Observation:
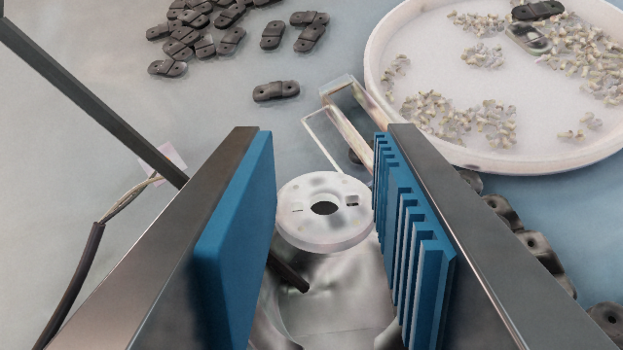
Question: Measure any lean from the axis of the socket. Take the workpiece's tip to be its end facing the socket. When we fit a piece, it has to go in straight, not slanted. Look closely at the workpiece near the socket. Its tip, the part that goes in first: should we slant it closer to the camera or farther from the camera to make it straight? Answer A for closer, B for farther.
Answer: B
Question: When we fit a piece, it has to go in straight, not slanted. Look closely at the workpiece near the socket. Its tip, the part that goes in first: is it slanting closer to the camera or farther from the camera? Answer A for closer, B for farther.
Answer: A
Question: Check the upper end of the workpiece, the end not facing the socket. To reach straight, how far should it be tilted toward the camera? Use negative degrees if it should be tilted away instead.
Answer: 14°
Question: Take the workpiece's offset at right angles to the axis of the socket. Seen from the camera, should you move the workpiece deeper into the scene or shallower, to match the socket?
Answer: Shallower
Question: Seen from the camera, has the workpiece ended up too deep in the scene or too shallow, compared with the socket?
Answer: Too deep
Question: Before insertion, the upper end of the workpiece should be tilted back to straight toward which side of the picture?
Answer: Left
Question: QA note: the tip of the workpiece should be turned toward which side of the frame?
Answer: Right
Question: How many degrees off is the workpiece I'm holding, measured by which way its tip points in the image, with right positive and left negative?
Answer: -9°
